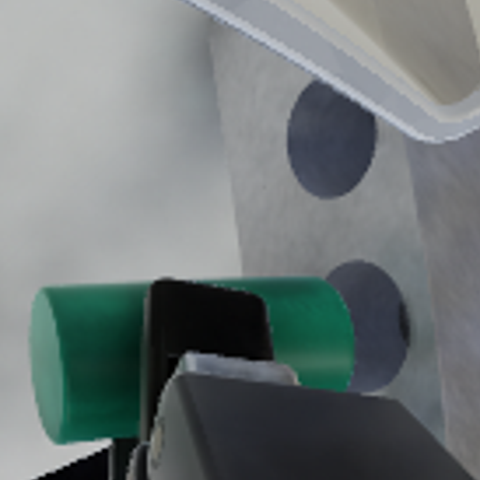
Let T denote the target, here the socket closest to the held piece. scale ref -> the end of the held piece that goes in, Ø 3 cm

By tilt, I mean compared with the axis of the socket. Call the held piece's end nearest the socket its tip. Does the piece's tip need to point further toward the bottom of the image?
No

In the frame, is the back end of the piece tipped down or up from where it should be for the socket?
up

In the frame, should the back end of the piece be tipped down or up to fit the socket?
down

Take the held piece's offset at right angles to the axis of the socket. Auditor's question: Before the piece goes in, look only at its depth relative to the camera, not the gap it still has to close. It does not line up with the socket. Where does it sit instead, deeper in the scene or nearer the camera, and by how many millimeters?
Nearer the camera, 2 mm

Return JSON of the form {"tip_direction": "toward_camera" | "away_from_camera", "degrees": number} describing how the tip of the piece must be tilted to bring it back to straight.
{"tip_direction": "away_from_camera", "degrees": 9}

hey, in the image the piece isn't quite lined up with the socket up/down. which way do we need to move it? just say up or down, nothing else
up

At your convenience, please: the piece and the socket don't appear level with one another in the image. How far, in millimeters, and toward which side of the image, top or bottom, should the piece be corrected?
Toward the top, 2 mm

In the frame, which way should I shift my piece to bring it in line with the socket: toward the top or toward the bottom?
top
